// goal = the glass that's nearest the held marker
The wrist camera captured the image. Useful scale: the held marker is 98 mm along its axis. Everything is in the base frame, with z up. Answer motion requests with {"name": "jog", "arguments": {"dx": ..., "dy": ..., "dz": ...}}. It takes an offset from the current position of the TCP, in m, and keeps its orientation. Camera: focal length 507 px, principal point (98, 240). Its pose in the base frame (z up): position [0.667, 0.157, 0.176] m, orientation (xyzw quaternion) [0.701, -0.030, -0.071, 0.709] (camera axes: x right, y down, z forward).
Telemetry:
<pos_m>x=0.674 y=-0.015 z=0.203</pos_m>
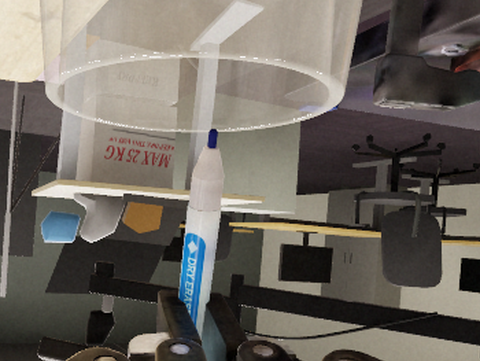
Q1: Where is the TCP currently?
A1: x=0.674 y=-0.015 z=0.203
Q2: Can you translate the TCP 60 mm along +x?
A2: {"name": "jog", "arguments": {"dx": 0.060, "dy": 0.000, "dz": 0.000}}
